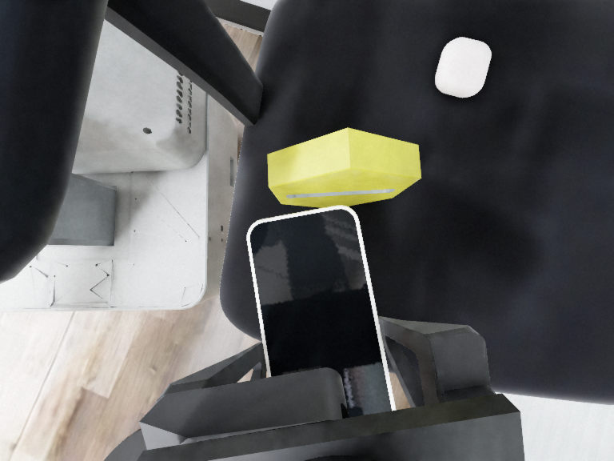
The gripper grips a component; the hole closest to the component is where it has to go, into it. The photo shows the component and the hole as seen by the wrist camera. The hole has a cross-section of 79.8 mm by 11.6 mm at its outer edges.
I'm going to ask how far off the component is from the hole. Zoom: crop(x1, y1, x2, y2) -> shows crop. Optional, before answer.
crop(110, 100, 470, 460)
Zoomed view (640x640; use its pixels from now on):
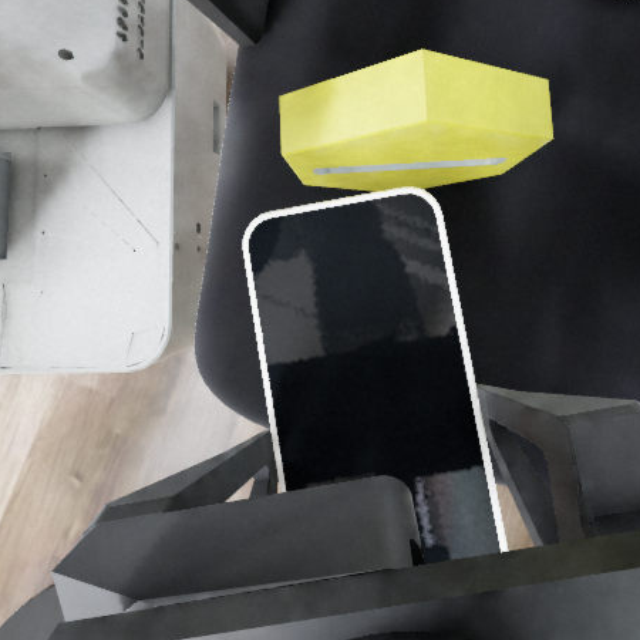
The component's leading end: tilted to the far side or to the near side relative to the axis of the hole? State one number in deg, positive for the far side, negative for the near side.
-1
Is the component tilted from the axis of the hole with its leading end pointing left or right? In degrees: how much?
left, 7°
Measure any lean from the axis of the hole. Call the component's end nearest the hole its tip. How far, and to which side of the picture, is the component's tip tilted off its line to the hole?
7° to the left
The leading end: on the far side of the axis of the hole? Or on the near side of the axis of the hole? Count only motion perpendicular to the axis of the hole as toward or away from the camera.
near side
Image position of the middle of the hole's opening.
[408, 166]
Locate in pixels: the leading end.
[336, 200]
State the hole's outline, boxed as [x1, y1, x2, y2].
[322, 159, 497, 173]
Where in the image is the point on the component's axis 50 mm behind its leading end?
[358, 325]
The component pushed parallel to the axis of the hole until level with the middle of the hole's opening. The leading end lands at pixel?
[334, 155]
